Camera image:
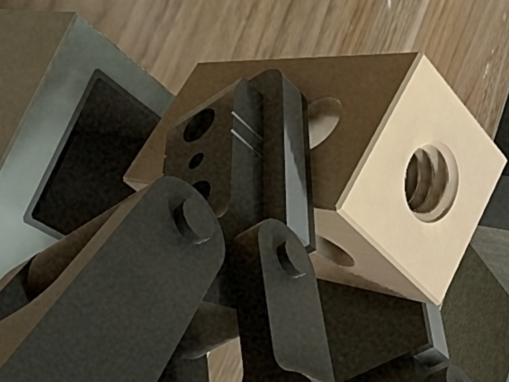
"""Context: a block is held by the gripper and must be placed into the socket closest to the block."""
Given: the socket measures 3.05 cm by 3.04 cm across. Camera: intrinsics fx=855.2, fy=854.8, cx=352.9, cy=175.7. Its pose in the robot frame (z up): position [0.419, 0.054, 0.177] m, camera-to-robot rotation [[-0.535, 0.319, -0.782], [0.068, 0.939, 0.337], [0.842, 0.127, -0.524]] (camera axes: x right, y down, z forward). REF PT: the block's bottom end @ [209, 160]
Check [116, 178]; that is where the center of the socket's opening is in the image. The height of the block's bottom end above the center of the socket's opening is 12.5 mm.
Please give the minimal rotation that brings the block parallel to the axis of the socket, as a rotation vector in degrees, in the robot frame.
[-8, -12, 0]

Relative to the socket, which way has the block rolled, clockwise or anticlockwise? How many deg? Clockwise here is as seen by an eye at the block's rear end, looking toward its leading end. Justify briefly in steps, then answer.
Across its leading end, its midline runs from [172, 220] to [243, 104]
Matched to the socket, that would run from [179, 224] to [237, 99]
So it's rolled about 8° clockwise
=> 8 degrees clockwise

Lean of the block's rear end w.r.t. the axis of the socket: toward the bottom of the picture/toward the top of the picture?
Up

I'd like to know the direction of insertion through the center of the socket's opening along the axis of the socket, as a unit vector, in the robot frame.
[0.00, 0.00, -1.00]

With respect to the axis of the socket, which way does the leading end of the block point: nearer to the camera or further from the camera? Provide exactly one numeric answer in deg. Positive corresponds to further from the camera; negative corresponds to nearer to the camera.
14

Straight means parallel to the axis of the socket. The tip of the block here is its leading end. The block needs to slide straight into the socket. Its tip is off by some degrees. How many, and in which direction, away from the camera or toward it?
14 degrees, away from the camera.

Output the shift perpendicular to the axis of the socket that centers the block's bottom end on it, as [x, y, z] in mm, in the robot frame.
[14.5, 0.6, 0.0]

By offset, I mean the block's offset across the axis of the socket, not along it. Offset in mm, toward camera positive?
-12.9 mm

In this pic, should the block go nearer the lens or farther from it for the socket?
Nearer
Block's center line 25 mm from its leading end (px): [285, 167]
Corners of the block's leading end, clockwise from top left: [197, 60], [285, 145], [220, 257], [119, 179]
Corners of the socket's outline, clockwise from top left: [97, 76], [188, 146], [133, 272], [29, 216]
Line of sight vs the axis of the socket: 43 degrees
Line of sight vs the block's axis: 35 degrees
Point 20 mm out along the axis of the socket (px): [188, 191]
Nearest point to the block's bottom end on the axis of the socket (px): [160, 186]
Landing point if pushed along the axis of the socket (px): [166, 154]
